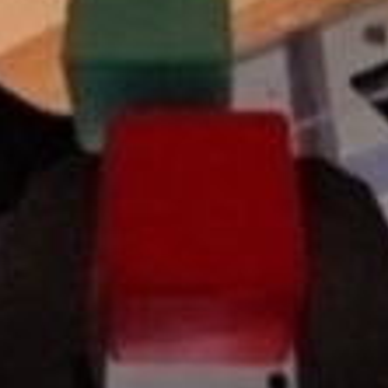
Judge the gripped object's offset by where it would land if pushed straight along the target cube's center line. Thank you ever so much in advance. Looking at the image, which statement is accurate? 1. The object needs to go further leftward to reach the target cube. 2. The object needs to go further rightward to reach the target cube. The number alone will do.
1
